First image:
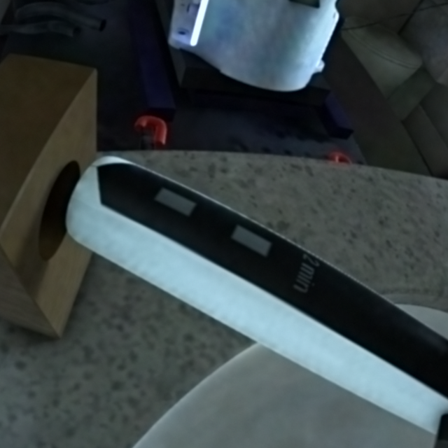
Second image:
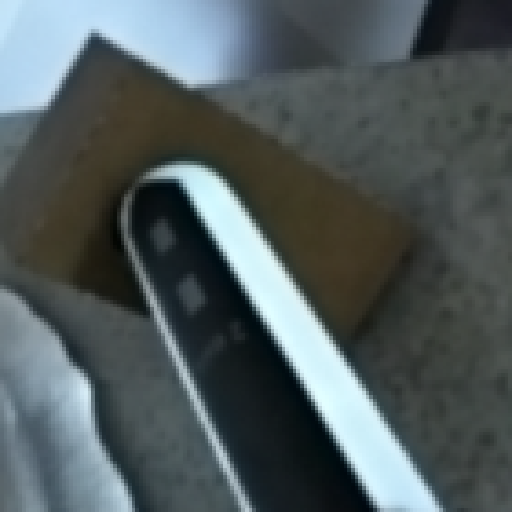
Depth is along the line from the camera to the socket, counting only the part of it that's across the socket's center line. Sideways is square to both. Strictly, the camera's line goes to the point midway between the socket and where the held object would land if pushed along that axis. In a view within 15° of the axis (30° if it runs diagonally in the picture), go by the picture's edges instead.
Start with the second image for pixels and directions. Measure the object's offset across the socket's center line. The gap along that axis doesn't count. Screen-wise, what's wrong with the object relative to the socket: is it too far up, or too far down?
It's too far up on the screen.
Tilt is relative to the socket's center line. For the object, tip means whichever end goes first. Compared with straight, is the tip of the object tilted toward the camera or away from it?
The tip is tilted 2° away from the camera.
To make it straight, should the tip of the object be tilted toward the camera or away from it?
The tip should be tilted 2° toward the camera.
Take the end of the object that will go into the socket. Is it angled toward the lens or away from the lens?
Away from the lens
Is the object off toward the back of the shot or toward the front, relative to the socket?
Toward the front
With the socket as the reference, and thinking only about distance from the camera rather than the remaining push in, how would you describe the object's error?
Closer to the camera than the target
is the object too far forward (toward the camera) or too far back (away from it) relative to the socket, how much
too far forward, 6.4 mm
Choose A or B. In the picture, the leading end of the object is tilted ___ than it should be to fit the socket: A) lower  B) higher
B
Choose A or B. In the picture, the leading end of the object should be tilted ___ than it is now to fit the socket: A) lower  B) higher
A
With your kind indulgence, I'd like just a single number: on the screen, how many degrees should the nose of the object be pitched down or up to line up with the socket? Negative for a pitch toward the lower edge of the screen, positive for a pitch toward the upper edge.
-12°
